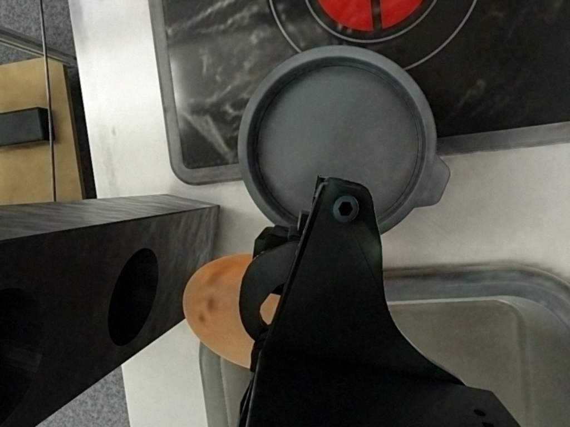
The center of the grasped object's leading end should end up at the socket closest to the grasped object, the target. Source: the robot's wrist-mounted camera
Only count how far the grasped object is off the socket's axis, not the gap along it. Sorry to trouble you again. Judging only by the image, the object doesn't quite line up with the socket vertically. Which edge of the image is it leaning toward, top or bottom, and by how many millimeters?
Top, 5.6 mm
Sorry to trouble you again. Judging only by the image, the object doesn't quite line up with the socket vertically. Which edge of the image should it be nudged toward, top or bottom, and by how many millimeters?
Bottom, 5.6 mm
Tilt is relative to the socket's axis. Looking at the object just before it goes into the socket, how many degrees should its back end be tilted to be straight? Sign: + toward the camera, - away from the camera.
+6.2°
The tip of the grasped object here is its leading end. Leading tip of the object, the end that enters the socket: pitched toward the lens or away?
Toward the lens
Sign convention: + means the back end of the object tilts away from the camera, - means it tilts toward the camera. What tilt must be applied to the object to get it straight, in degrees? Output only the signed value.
-6.2
